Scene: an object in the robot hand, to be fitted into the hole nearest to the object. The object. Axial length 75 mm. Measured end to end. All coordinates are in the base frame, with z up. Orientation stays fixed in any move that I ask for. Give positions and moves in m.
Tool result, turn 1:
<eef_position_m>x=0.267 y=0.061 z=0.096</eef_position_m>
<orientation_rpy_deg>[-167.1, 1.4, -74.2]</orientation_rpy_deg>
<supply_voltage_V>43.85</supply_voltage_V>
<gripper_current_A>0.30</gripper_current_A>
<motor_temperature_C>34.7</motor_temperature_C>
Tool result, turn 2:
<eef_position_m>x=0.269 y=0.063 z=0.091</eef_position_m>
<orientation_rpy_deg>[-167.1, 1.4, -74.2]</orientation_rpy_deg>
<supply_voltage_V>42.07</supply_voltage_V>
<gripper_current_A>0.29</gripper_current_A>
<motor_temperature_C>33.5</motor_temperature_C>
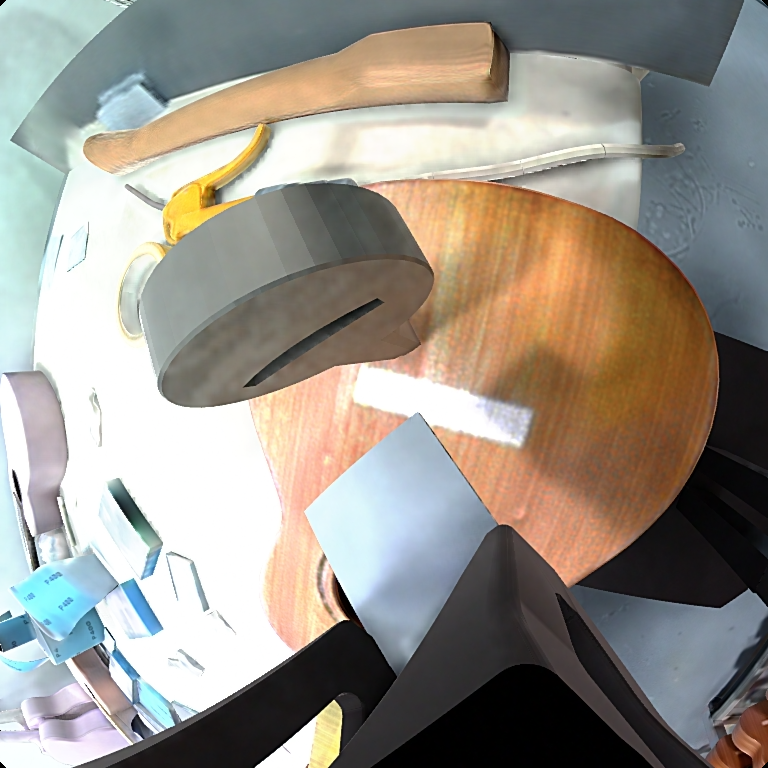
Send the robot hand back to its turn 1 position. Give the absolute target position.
x=0.267 y=0.061 z=0.096
